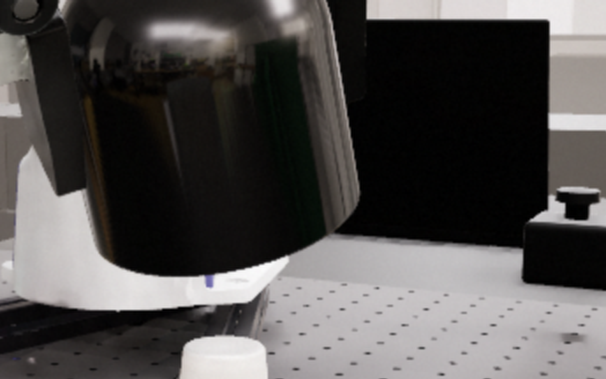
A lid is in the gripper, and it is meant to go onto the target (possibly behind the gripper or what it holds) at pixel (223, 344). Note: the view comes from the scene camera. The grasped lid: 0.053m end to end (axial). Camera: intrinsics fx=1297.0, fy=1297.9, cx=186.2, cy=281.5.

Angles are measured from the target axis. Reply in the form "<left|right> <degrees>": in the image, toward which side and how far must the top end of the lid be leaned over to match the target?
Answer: right 11
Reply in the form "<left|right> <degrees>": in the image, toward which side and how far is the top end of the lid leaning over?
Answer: left 11
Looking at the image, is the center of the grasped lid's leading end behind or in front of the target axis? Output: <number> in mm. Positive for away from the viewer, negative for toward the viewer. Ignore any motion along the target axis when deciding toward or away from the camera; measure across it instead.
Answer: 0.2
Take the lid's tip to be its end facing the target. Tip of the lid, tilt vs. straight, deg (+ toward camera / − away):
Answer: -16°
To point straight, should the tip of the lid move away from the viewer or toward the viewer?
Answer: toward
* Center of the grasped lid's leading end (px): [225, 212]
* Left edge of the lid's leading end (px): [94, 234]
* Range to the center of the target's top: 26.0 cm
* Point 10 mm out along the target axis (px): [223, 296]
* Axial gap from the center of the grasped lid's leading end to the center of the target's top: 26.8 mm
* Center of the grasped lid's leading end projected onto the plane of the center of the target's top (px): [225, 344]
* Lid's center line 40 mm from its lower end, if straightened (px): [225, 3]
